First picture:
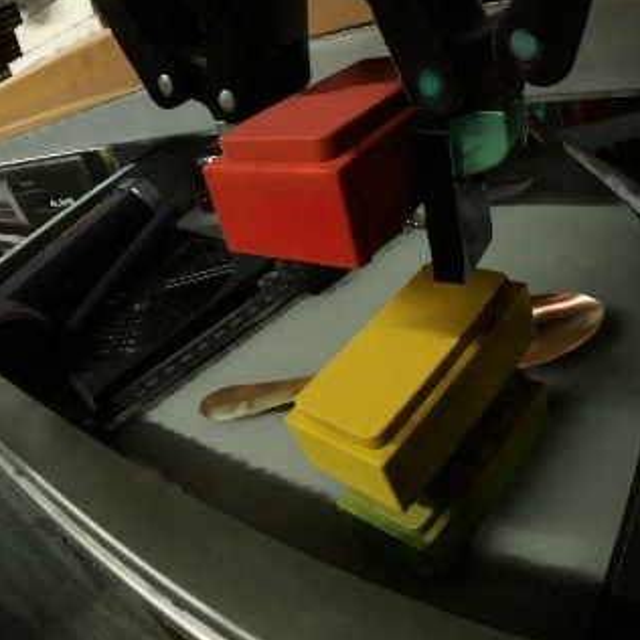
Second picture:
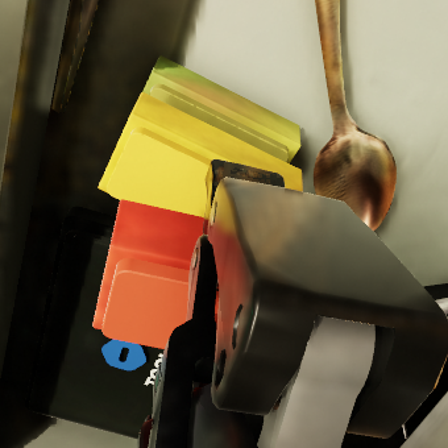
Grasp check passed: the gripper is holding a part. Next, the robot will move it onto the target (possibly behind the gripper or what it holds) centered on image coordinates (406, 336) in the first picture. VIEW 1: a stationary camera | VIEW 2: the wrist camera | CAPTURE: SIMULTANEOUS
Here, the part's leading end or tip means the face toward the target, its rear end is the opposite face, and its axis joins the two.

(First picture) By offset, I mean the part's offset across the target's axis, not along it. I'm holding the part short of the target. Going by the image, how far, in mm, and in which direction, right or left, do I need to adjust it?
4 mm, left
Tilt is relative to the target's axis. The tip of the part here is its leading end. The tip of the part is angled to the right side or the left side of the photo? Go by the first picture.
It is angled to the left side.
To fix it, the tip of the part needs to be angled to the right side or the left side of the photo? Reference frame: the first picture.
It needs to be angled to the right side.
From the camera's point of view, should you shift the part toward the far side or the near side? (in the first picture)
The near side
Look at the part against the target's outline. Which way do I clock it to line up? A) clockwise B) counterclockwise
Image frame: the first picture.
A
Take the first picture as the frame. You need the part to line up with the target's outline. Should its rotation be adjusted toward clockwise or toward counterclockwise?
It should be adjusted toward clockwise.
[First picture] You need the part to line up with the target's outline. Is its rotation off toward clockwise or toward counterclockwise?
It's off toward counterclockwise.
